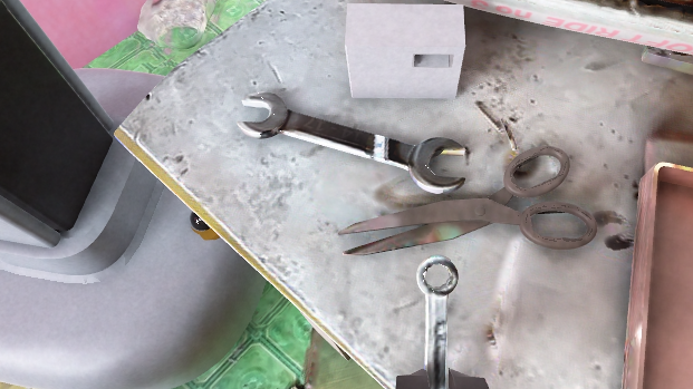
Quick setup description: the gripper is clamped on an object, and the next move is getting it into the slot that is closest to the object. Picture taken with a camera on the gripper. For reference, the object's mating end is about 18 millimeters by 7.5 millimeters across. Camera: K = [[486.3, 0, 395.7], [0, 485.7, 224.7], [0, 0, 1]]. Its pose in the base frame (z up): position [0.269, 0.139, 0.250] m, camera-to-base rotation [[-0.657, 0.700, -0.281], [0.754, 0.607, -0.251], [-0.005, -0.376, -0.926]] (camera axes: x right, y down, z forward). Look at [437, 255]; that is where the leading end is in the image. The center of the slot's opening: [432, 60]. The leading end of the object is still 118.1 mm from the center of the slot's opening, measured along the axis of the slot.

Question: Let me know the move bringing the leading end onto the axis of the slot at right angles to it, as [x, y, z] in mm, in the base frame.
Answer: [-0.6, 0.7, -13.4]
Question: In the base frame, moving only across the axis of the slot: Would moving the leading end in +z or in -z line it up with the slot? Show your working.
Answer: Move right ≈ -0.2 mm, along [-0.65, 0.76, 0.08]
Move away from the camera ≈ 13.4 mm, along [-0.05, 0.06, -1.00]
z: -0.2 × 0.08 + 13.4 × -1.0 = -13.4 mm
Answer: -z
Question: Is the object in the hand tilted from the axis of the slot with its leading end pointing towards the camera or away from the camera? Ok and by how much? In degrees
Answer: 26° towards
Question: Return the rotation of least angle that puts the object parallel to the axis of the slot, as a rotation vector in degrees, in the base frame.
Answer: [17, -20, -1]
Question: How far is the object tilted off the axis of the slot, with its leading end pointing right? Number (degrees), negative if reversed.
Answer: 1
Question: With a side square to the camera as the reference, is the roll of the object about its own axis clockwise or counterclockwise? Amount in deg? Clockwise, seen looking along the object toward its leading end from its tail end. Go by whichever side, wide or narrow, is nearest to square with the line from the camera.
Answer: 4° clockwise
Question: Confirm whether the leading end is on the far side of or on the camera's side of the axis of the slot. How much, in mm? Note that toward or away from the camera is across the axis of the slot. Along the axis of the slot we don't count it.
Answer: 13.4 mm to the camera's side
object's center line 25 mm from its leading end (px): [437, 311]
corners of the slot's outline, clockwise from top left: [414, 54], [452, 54], [450, 67], [413, 66]
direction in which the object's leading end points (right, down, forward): [-0.01, -1.00, -0.08]
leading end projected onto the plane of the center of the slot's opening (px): [432, 43]
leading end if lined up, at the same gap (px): [437, 264]
